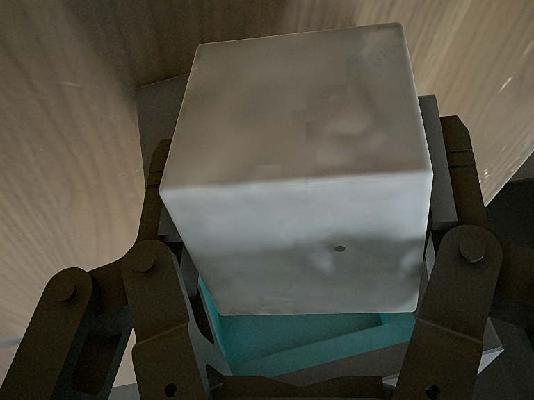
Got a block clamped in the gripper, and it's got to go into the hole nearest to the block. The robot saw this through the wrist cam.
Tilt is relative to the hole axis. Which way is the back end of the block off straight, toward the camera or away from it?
Away from the camera, by 11°.
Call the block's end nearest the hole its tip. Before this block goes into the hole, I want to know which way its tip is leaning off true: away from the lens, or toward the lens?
Toward the lens
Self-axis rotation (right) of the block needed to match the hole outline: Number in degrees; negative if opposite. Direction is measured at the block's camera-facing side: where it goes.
+14
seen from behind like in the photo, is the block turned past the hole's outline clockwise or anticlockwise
clockwise
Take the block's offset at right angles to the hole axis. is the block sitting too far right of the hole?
yes
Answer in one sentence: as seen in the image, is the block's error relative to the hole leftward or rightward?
Its error is rightward.
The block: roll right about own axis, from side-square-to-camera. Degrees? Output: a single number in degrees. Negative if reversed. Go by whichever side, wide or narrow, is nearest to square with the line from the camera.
-7
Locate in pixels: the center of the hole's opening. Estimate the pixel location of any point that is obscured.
(280,263)
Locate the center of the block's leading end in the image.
(315,236)
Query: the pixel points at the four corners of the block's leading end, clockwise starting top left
(237,177), (396,167), (417,313), (218,317)
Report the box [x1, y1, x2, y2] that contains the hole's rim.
[187, 171, 392, 370]
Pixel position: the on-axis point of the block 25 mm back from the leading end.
(306,181)
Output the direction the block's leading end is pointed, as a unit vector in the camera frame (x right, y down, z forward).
[0.16, 0.64, 0.75]
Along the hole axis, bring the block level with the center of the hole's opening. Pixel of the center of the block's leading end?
(318,257)
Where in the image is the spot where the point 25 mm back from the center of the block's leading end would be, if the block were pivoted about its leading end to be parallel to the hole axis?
(307,196)
